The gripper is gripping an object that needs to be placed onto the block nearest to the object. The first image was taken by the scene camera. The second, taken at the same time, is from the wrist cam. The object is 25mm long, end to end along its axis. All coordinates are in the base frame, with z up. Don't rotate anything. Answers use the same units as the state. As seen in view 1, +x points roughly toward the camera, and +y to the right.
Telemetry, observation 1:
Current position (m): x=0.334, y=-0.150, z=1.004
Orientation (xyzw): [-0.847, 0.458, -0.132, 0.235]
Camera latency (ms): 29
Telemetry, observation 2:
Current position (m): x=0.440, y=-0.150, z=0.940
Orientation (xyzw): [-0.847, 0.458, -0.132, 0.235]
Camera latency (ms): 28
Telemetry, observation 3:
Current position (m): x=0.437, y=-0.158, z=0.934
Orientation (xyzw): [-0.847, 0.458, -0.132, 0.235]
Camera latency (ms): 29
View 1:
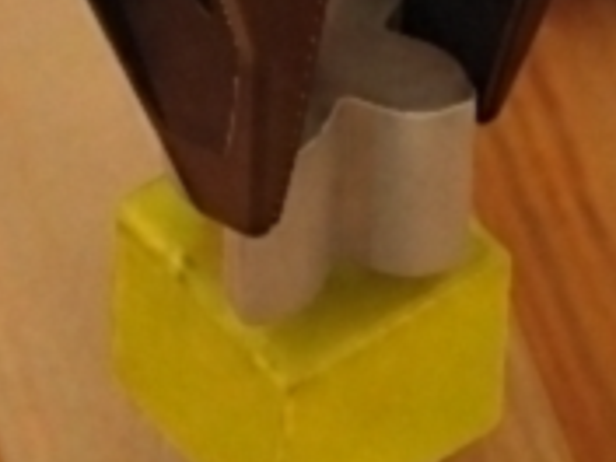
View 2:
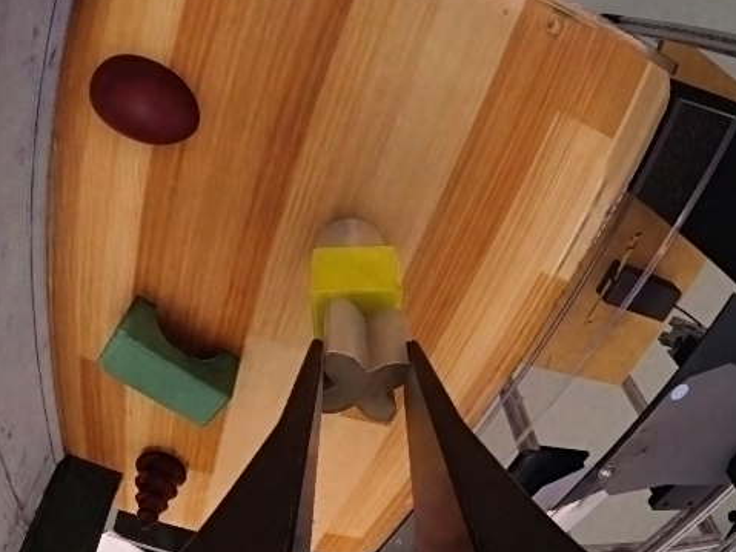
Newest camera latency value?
29 ms
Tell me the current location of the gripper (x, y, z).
x=0.437, y=-0.158, z=0.934
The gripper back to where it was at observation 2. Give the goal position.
x=0.440, y=-0.150, z=0.940
